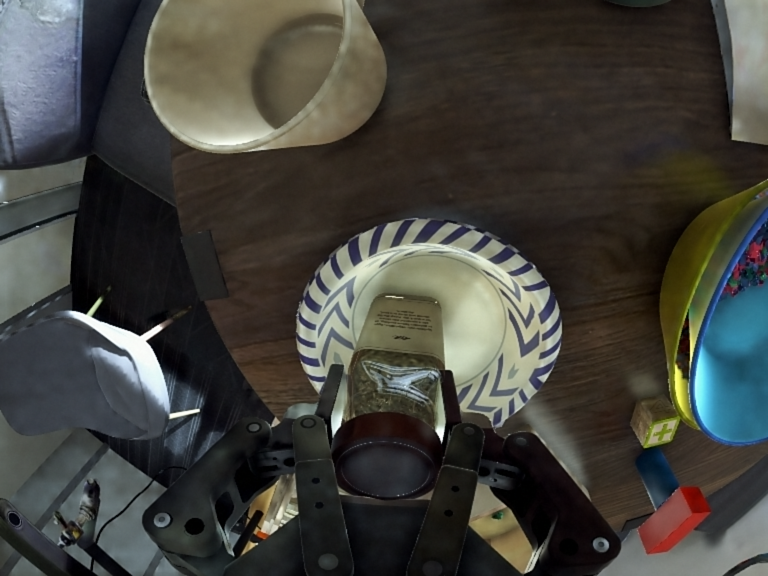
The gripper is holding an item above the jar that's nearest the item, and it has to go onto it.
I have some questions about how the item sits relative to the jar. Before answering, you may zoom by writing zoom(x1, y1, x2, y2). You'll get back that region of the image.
zoom(280, 340, 470, 530)
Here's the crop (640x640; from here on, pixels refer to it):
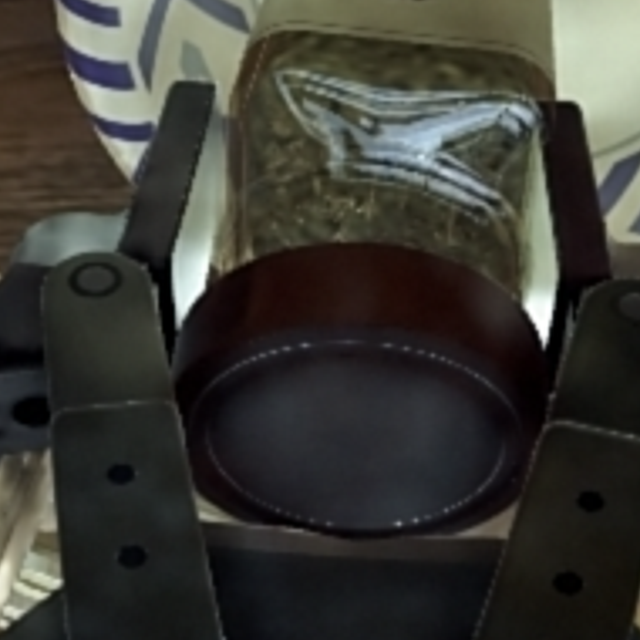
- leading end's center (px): (359, 368)
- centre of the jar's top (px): (363, 333)
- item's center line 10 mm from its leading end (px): (355, 435)
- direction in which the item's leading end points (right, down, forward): [0.05, -0.43, 0.90]
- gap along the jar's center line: 0.006 m
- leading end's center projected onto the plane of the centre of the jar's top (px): (365, 331)
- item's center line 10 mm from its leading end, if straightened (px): (349, 432)

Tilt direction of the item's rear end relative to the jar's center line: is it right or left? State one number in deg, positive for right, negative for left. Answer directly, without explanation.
4.1

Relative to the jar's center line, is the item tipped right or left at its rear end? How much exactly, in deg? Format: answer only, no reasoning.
right, 4.1 degrees

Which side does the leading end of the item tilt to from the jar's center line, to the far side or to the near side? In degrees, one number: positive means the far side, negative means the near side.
-2.5

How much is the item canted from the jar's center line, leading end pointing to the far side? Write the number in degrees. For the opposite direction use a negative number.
-2.5
